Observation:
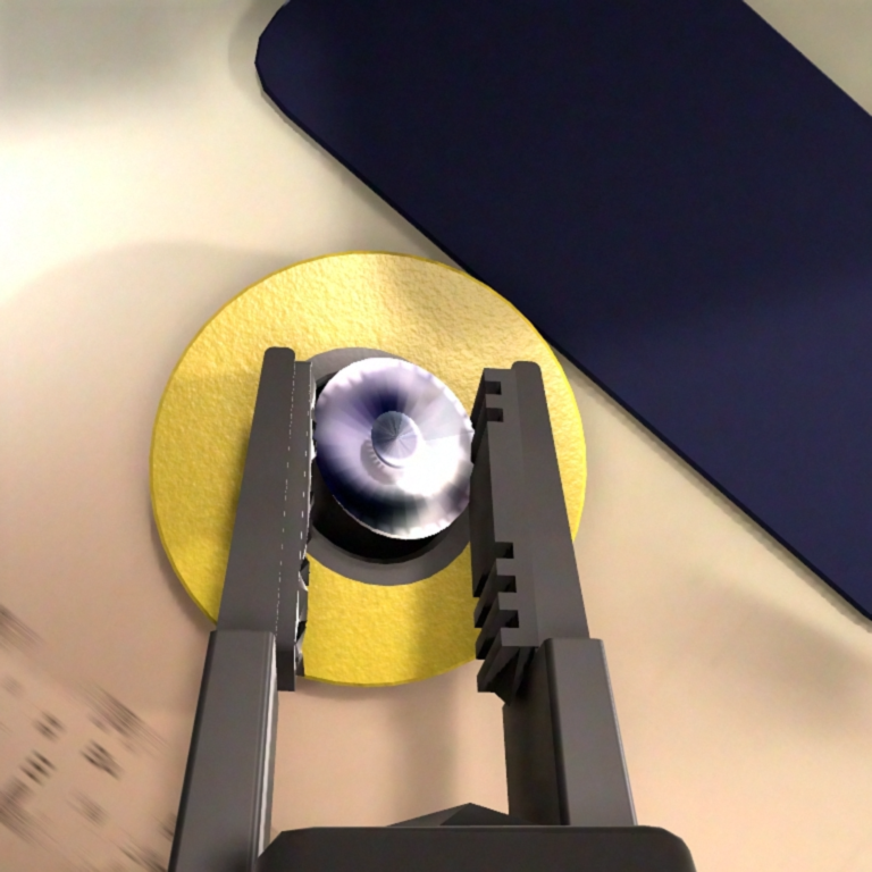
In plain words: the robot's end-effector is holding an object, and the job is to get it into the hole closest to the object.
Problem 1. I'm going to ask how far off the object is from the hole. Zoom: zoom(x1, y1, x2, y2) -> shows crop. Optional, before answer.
zoom(190, 260, 640, 710)
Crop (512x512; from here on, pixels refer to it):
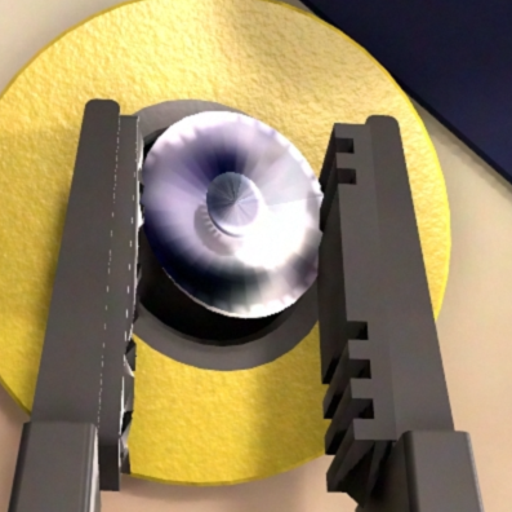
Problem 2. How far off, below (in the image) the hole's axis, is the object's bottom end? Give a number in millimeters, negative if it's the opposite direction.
-1
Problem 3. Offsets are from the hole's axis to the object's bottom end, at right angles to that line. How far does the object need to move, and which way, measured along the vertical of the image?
1 mm toward the bottom
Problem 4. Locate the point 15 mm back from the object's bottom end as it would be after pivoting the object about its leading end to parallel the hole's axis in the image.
x=241, y=217
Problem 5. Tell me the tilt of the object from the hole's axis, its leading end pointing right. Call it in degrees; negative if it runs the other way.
0
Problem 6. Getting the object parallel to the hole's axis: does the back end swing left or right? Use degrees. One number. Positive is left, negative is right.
0
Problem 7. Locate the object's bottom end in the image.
x=233, y=222
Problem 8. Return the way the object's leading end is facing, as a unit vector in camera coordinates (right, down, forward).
[-0.10, 0.08, 0.99]
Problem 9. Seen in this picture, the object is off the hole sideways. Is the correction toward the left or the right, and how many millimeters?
Toward the left, 3 mm
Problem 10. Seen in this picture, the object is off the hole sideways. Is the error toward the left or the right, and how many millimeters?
Toward the right, 3 mm
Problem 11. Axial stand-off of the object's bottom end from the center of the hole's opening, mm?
Hard to tell from nearly end-on: roughly 0 to 12 mm. A look from the side would settle it.
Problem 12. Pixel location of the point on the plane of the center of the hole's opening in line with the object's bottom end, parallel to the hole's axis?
x=230, y=224
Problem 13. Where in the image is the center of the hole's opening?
x=208, y=234
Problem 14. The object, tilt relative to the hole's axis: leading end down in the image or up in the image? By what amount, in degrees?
down, 1°
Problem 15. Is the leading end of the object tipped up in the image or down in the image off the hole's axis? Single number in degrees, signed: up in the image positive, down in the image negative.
-1
